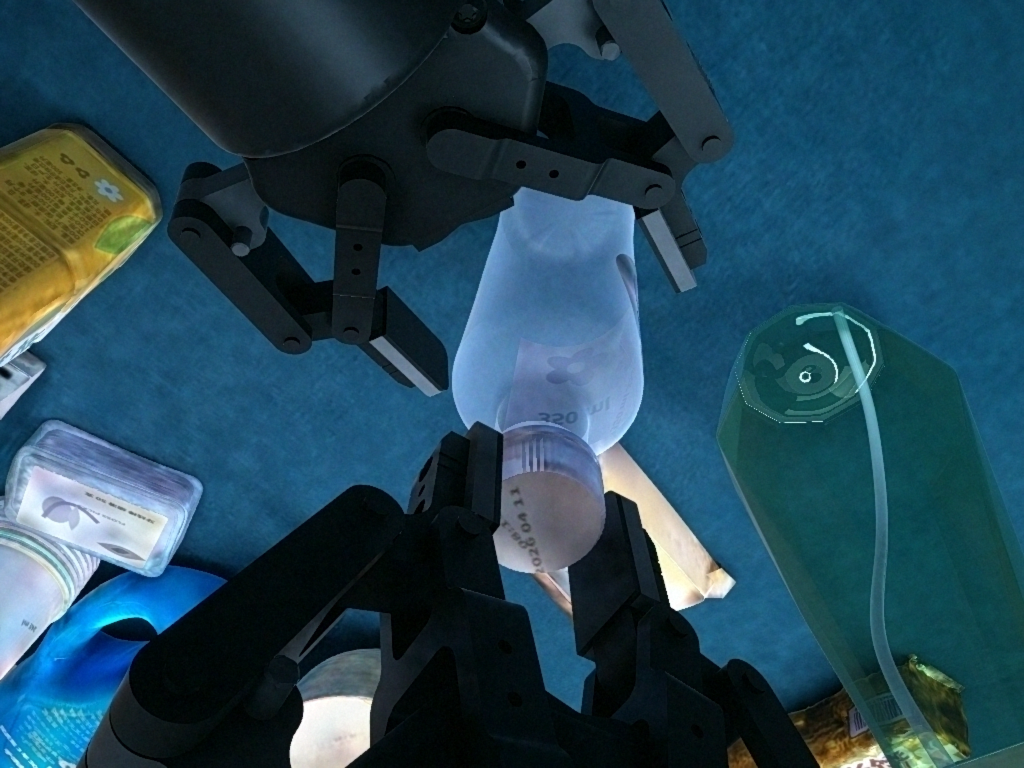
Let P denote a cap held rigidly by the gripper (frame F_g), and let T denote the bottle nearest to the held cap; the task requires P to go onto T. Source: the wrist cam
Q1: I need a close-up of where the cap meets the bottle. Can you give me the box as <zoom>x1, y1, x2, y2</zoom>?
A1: <zoom>430, 370, 640, 580</zoom>
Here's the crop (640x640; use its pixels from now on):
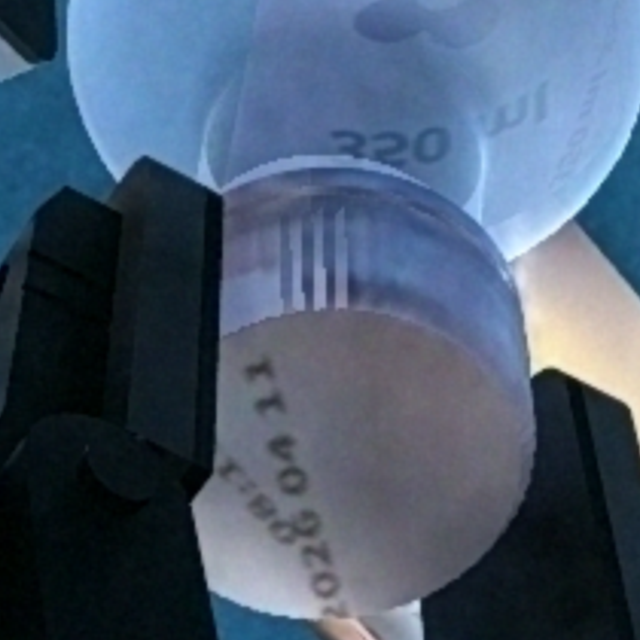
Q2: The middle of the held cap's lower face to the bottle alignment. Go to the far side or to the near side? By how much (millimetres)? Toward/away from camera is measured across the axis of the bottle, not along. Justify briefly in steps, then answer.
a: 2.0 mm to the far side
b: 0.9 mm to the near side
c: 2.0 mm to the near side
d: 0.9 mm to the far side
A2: Leading end at (325, 337), bottle at (329, 274)
Gap along the axis ≈ 5.8 mm
Pushed straight on, it lands at (328, 293)
Its miss has a component of 18.5 px to the far side
Scale that way ≈ 9.24 px/mm
Offset = 18.5 / 9.24 = 2.0 mm
Answer: c
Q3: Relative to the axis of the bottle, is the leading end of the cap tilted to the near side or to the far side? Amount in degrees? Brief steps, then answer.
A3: If it were straight, the cap would be seen about 40° from end-on
It's seen about 35° from end-on
Its back end leans 40 - 35 = 5° to the near side, so its leading end points to the far side
Answer: far side, 5°
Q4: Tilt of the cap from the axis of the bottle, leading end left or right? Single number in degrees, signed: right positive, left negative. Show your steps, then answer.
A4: Leading end at (325, 337)
10 mm back along its center line: (331, 409)
If it were straight, that would be at (319, 418)
The difference has a component of 11.3 px right
At about 12.64 px/mm, that's 11.3 / 12.64 = 0.9 mm
Its back end leans asin(0.9 / 10) = 5° that way, so its leading end points left
Answer: -5
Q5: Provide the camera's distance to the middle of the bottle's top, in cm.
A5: 20.2 cm
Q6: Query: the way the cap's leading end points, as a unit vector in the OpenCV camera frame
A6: [-0.02, -0.46, 0.89]
